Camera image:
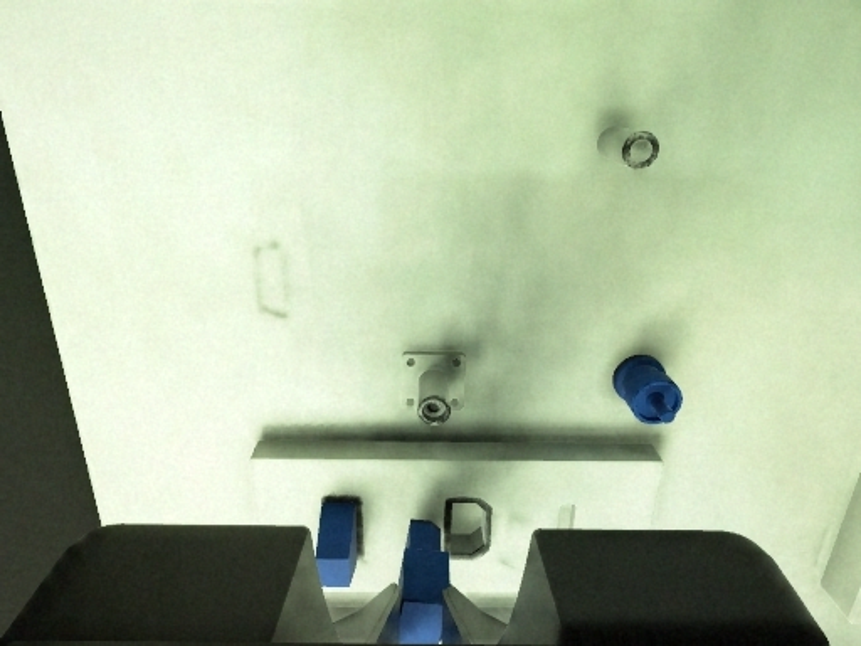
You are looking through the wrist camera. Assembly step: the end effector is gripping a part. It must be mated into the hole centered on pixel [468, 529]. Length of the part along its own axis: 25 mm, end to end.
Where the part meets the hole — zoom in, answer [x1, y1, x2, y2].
[340, 426, 560, 646]
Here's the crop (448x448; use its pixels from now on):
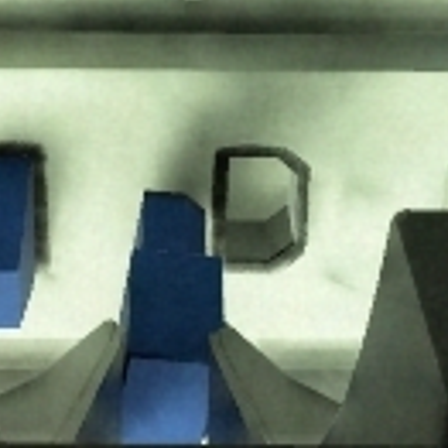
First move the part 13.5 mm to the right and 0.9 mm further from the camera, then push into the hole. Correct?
Not yet. Swing the part's back end 10° nearer to the camera, pivoting on its leading end. Then make that move, and slide it straight in.
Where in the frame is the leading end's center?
[168, 235]
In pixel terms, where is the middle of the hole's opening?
[261, 210]
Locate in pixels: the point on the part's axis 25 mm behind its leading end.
[164, 408]
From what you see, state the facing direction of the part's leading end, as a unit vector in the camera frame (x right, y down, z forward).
[0.00, -0.52, 0.85]
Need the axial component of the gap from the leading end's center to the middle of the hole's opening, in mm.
4.8 mm
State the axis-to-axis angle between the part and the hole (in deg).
10°
